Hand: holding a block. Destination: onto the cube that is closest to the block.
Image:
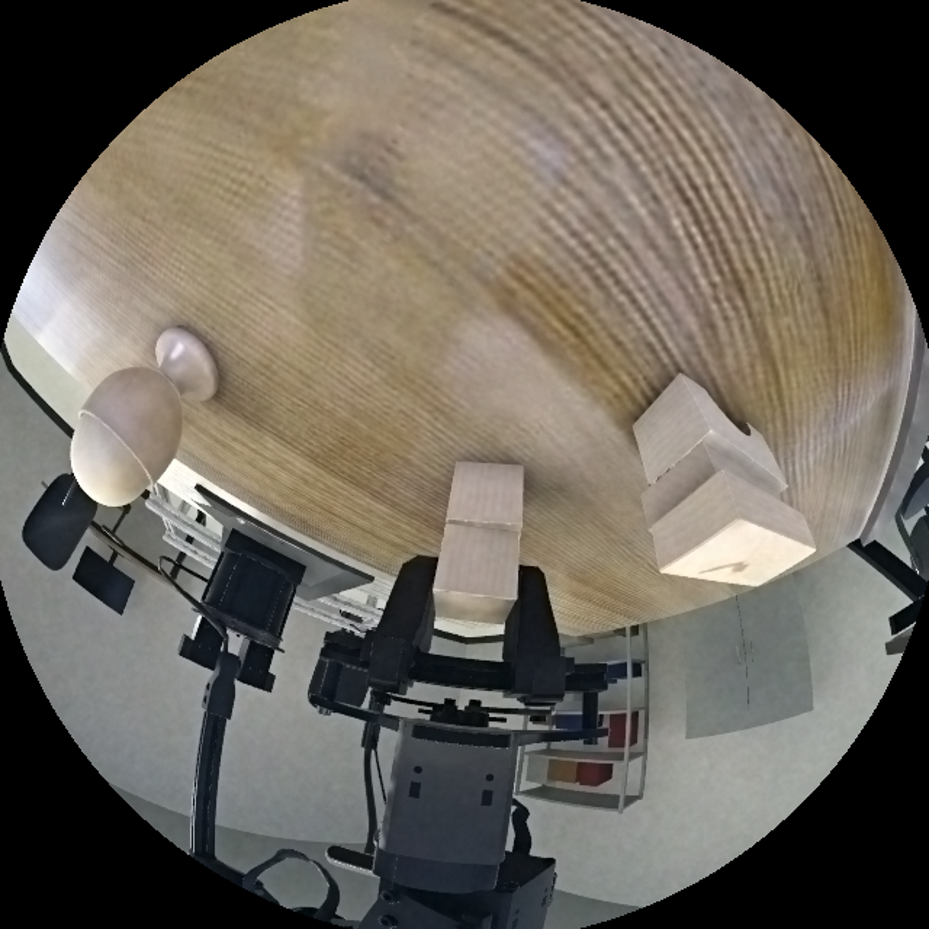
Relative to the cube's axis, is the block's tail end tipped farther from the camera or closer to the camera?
closer
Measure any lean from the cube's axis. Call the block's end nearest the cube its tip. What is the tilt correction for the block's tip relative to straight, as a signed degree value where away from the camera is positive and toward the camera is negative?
-5°
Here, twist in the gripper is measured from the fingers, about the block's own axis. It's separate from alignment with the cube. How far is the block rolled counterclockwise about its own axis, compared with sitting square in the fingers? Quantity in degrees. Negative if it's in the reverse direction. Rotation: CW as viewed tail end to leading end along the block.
-1
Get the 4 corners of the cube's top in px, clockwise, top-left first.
(445, 518), (523, 524), (516, 557), (451, 551)
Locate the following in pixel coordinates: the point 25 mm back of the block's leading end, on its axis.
(473, 600)
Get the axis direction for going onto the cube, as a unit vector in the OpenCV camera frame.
[0.13, -0.76, 0.64]
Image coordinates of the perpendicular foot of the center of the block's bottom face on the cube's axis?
(483, 543)
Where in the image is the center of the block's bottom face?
(479, 545)
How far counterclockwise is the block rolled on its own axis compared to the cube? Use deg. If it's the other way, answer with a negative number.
-6
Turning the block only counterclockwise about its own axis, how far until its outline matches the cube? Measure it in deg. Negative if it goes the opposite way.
6
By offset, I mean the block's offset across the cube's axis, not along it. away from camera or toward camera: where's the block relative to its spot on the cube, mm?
away from camera, 2.2 mm
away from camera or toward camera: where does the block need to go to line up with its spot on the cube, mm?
toward camera, 2.2 mm
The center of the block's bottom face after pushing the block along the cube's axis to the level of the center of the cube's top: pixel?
(479, 541)
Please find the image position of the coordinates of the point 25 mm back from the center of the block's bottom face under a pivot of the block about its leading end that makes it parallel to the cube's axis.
(472, 601)
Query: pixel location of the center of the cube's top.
(484, 539)
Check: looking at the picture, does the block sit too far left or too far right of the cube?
Too far left
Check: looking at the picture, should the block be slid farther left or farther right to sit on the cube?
Farther right
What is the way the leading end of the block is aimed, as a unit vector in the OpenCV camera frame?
[0.12, -0.70, 0.71]
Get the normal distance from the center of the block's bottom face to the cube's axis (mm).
2.7 mm
